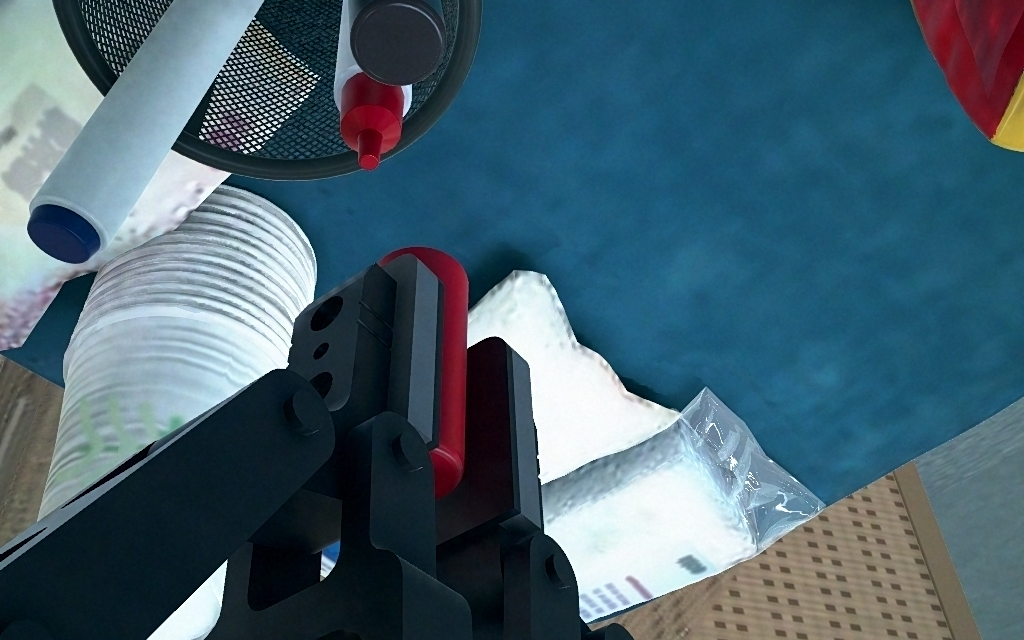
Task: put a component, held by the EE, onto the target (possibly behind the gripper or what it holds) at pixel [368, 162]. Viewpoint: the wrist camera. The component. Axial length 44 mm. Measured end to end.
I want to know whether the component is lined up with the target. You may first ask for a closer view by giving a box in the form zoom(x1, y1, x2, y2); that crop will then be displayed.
zoom(280, 120, 570, 410)
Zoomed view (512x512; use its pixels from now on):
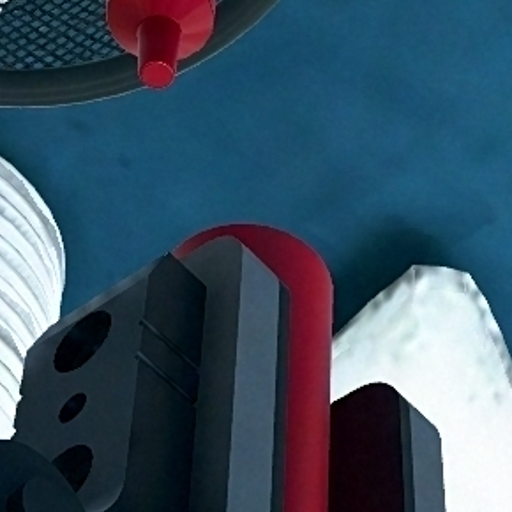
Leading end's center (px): (244, 291)
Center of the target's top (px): (156, 75)
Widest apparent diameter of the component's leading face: 177 px
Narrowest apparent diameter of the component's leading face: 134 px
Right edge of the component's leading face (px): (332, 296)
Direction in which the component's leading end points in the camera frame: [-0.05, -0.67, 0.74]
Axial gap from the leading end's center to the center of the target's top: 0.033 m

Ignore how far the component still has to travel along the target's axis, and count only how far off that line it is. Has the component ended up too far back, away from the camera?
Yes

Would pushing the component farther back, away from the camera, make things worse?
Yes

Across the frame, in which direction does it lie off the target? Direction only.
right

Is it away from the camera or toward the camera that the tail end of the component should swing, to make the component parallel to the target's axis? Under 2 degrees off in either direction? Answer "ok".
ok
